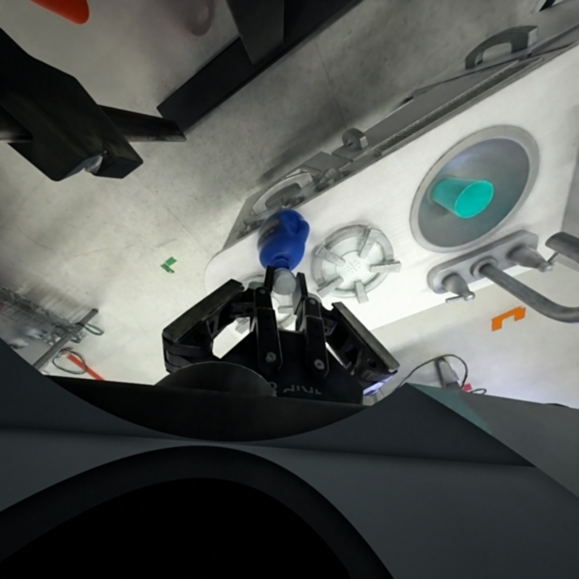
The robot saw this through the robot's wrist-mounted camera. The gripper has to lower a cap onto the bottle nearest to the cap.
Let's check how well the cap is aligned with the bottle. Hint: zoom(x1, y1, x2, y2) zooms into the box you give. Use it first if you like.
zoom(220, 250, 320, 350)
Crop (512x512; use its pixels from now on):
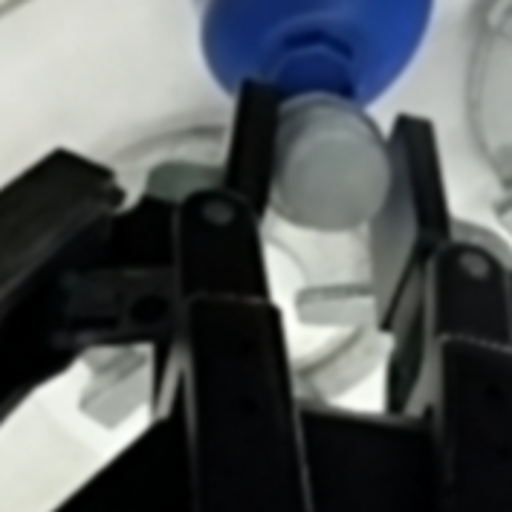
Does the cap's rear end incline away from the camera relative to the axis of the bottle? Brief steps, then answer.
Leading end at x=317, y=158
20 mm back along its center line: x=332, y=174
If it were straight, that would be at x=319, y=223
The difference has a component of 41.4 px toward the camera
At about 4.73 px/mm, that's 41.4 / 4.73 = 8.8 mm
Its rear end leans asin(8.8 / 20) = 26° that way, so its leading end points away from the camera
=> No
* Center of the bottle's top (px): x=313, y=87
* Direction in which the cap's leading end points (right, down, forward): [-0.16, -0.17, 0.97]
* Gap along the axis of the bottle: 26.6 mm
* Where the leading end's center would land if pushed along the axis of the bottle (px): x=315, y=86
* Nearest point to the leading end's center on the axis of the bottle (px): x=315, y=158
